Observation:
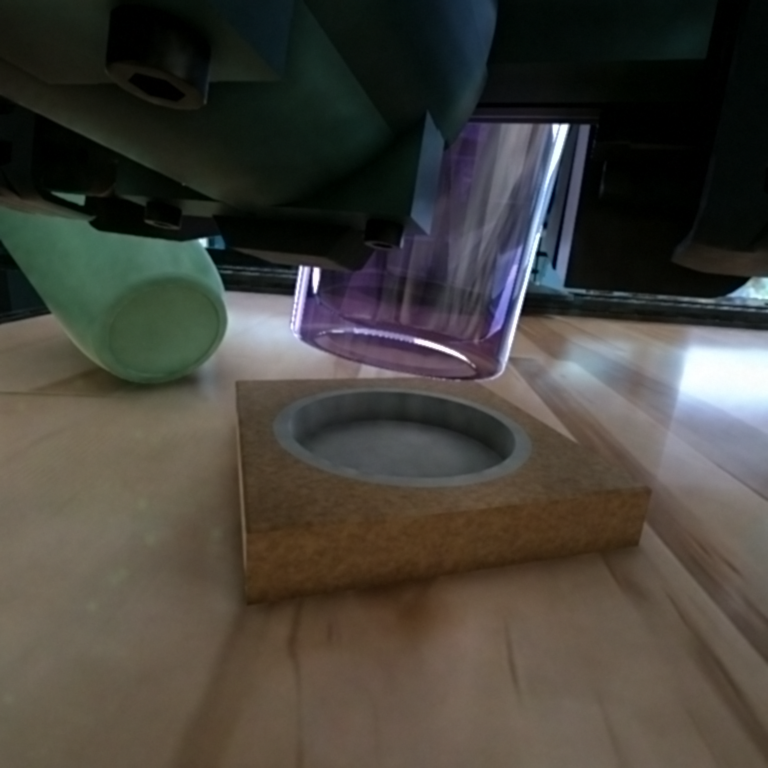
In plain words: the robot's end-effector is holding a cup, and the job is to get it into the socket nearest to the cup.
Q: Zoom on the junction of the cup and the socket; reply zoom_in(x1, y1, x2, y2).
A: zoom_in(210, 210, 600, 600)
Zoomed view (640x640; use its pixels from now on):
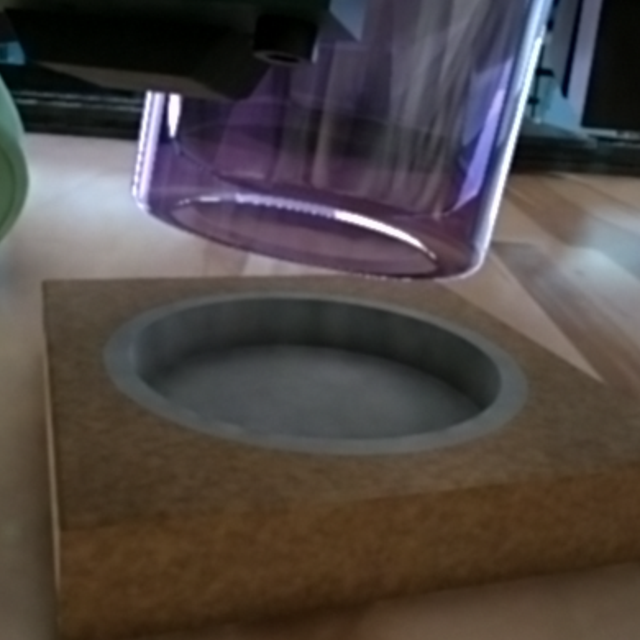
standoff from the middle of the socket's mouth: 18.6 mm
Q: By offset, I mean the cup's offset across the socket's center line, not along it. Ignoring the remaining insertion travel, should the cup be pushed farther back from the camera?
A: No.
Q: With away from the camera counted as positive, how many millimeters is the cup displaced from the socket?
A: 6.3 mm
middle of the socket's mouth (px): [314, 353]
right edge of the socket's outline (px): [498, 368]
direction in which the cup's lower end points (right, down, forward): [-0.20, 0.97, -0.13]
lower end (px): [303, 240]
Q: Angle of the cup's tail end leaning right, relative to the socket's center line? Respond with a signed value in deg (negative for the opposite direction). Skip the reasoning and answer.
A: 7
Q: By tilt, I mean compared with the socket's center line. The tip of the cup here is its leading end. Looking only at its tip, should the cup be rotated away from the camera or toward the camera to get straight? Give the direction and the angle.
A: Away from the camera, 24°
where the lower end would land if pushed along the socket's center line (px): [296, 339]
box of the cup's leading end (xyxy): [129, 184, 480, 282]
